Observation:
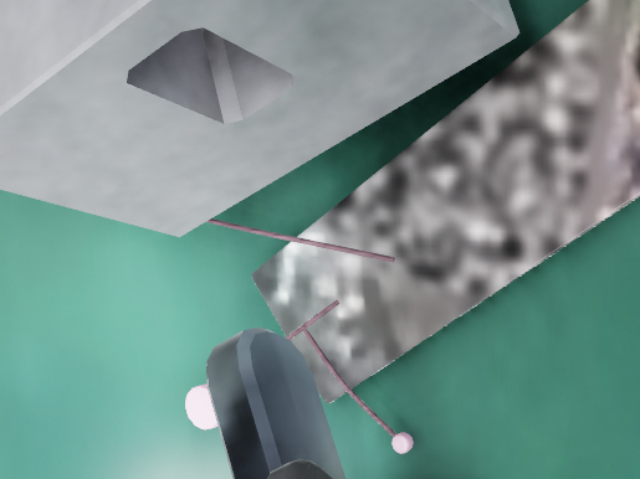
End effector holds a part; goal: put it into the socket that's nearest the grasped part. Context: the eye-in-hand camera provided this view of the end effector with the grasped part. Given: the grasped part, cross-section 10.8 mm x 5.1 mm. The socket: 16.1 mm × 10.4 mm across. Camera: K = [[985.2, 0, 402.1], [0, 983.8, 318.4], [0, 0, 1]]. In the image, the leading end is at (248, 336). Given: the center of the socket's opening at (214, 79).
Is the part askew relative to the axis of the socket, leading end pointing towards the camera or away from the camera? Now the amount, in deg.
away, 1°
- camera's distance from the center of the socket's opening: 10.3 cm

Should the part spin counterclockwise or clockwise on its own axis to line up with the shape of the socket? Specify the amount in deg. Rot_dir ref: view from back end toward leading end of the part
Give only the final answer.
counterclockwise, 3°

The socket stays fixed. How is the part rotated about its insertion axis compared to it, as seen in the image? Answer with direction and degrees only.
clockwise 3 degrees
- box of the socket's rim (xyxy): [127, 27, 295, 123]

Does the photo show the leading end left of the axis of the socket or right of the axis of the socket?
left

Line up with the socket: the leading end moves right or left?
right
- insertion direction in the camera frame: [-0.26, -0.92, 0.30]

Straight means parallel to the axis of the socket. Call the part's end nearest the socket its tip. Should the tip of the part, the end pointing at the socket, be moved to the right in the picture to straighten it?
Yes

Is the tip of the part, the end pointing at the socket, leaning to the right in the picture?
No
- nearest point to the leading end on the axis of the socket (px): (274, 330)
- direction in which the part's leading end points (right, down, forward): [-0.32, -0.89, 0.31]

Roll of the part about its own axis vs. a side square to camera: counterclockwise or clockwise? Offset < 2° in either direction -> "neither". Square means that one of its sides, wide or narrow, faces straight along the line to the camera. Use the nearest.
counterclockwise
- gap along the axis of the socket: 27.2 mm
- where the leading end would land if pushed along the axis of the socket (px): (190, 84)
